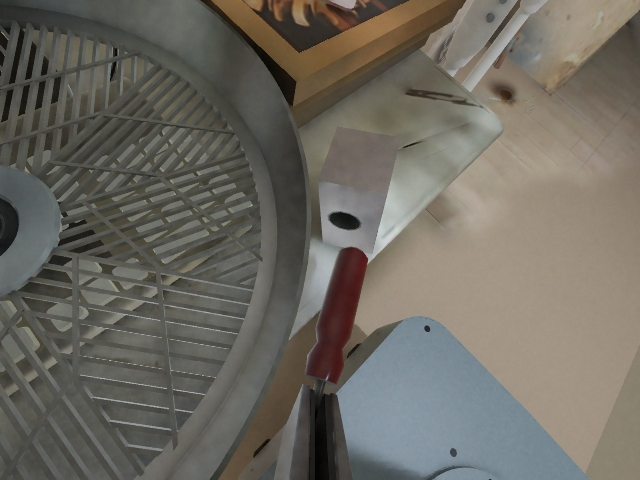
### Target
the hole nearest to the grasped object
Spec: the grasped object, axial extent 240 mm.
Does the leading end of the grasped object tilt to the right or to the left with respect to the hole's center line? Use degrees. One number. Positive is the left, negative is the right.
0

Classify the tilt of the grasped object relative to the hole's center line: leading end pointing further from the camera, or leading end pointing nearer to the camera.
further

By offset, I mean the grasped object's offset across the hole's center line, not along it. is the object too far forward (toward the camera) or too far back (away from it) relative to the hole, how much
too far back, 2.5 mm

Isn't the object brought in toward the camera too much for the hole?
No

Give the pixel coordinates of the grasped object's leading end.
x=353, y=252

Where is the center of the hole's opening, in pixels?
x=344, y=221

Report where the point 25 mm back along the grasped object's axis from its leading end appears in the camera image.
x=345, y=286

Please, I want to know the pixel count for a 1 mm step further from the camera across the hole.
0.7

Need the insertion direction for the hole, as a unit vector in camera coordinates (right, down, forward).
[0.28, -0.86, 0.43]

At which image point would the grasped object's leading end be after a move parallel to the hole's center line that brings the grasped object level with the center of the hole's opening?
x=360, y=227

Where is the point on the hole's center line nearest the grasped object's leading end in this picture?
x=337, y=245

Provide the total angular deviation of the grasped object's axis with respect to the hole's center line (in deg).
5
